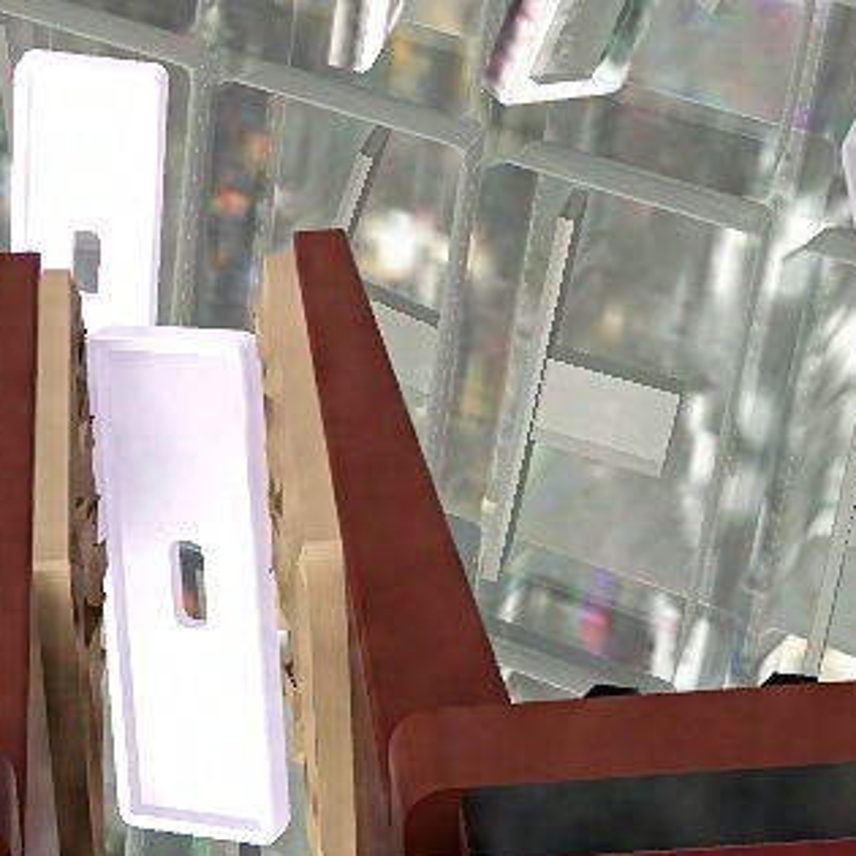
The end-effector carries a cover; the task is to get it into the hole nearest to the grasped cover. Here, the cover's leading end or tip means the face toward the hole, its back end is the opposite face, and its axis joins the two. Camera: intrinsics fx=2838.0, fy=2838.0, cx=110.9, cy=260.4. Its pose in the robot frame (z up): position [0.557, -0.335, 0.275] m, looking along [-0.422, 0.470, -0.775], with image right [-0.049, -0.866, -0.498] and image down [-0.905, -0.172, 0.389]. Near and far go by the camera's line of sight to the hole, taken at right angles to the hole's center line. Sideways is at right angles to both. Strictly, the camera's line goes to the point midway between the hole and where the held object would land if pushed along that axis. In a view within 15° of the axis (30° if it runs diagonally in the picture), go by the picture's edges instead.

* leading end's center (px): [198, 576]
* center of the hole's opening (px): [307, 347]
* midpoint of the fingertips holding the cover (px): [177, 402]
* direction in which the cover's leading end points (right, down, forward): [0.44, -0.24, 0.86]
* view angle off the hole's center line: 37°
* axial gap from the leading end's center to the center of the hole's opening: 32 mm
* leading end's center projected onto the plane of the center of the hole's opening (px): [395, 378]
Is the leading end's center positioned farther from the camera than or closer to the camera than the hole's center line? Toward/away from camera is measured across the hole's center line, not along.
closer
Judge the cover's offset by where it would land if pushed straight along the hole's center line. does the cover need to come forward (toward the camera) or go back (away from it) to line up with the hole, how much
back, 4 mm
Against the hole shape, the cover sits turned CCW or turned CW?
CCW
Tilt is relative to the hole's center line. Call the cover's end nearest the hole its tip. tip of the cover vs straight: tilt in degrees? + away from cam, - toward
+10°
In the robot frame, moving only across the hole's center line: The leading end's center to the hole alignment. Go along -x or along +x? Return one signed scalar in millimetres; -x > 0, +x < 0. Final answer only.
-1
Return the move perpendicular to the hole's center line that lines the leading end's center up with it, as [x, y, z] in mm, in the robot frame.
[1.2, 7.7, 0.0]
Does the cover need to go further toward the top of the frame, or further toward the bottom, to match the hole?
Further toward the top
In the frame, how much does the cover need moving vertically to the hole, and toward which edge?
7 mm, toward the top edge
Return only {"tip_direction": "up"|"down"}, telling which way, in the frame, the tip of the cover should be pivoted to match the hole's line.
{"tip_direction": "up"}
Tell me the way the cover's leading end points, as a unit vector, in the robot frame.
[-0.17, 0.06, -0.98]
